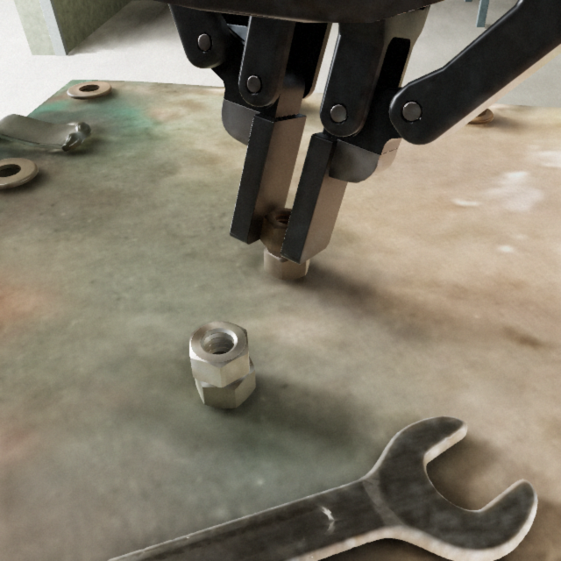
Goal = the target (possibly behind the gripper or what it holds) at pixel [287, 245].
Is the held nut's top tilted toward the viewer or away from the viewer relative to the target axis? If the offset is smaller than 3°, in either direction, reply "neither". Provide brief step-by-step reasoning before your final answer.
Leading end at (283, 242)
10 mm back along its center line: (288, 214)
If it were straight, that would be at (283, 215)
The difference has a component of 2.3 px away from the viewer
At about 1.8 px/mm, that's 2.3 / 1.8 = 1.3 mm
Its top leans asin(1.3 / 10) = 7° that way, so its leading end points toward the viewer
=> Away
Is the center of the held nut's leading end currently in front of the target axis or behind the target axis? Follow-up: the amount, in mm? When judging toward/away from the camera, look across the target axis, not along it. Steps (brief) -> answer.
Leading end at (283, 242), target at (287, 245)
Gap along the axis ≈ 3.7 mm
Pushed straight on, it lands at (282, 251)
Its miss has a component of 5.5 px toward the viewer
Scale that way ≈ 1.85 px/mm
Offset = 5.5 / 1.85 = 3.0 mm
=> 3.0 mm in front
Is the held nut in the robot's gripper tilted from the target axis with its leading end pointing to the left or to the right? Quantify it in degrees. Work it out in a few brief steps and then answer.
Leading end at (283, 242)
10 mm back along its center line: (288, 214)
If it were straight, that would be at (283, 215)
The difference has a component of 5.1 px to the right
At about 3.24 px/mm, that's 5.1 / 3.24 = 1.6 mm
Its top leans asin(1.6 / 10) = 9° that way, so its leading end points to the left
=> 9° left
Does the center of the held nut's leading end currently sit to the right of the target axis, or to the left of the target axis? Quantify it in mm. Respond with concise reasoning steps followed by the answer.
Leading end at (283, 242), target at (287, 245)
Gap along the axis ≈ 3.7 mm
Pushed straight on, it lands at (282, 251)
Its miss has a component of 4.6 px to the left
Scale that way ≈ 3.06 px/mm
Offset = 4.6 / 3.06 = 1.5 mm
=> 1.5 mm left
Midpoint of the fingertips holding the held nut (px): (281, 239)
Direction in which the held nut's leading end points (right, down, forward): [-0.17, 0.82, 0.54]
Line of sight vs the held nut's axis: 61°
